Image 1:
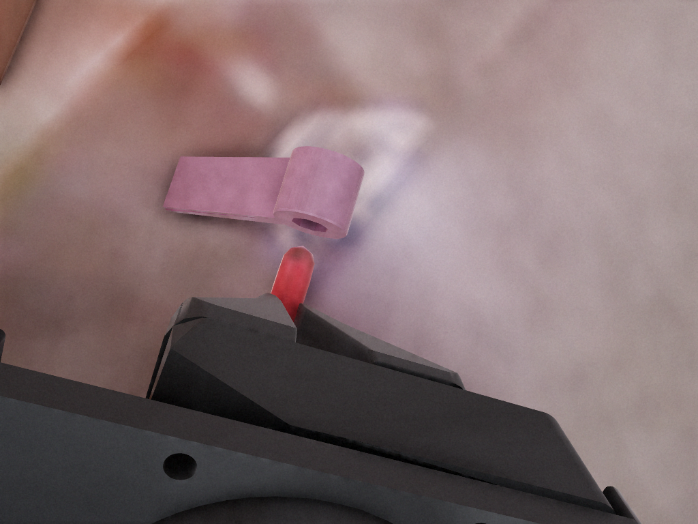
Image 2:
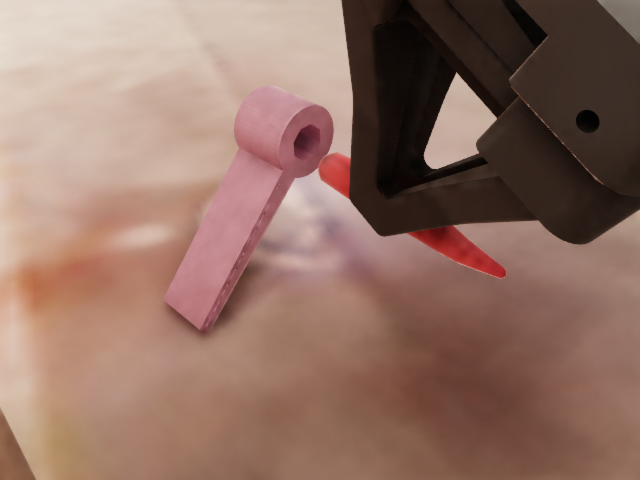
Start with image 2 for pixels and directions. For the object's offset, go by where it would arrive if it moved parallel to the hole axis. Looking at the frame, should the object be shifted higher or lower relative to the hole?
Higher

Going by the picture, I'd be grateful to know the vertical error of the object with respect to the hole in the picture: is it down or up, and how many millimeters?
Down, 2.9 mm

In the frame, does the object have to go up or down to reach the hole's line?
It has to go up in the frame.

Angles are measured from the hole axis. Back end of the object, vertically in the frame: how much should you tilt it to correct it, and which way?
5°, up

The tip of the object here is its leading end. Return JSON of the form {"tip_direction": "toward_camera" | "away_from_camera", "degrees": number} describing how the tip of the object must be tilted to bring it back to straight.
{"tip_direction": "away_from_camera", "degrees": 6}

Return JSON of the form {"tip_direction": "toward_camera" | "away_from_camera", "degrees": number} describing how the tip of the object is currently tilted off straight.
{"tip_direction": "toward_camera", "degrees": 6}

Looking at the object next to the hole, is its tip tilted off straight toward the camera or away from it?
Its tip is tilted off toward the camera.

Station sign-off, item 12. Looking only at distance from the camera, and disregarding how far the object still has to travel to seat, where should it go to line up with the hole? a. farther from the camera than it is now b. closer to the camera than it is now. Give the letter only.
b

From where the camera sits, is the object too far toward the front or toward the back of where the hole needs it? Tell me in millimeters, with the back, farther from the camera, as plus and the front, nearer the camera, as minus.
+2.7 mm
